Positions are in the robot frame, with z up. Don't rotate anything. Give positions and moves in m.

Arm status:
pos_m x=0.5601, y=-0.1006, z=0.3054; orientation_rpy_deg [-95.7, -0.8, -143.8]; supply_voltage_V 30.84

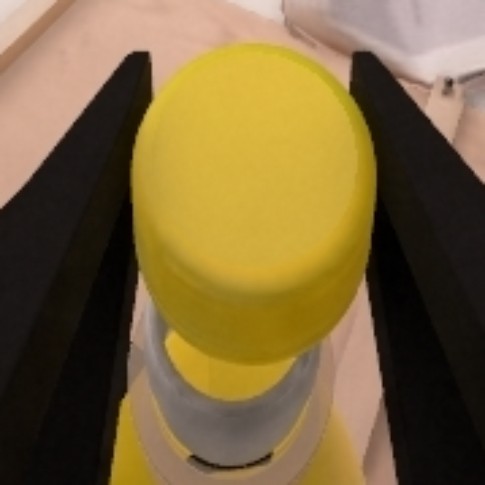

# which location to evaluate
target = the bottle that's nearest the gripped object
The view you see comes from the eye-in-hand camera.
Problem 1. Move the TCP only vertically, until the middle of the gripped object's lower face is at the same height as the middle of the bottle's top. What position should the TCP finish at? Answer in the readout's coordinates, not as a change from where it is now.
x=0.5601, y=-0.1006, z=0.2840
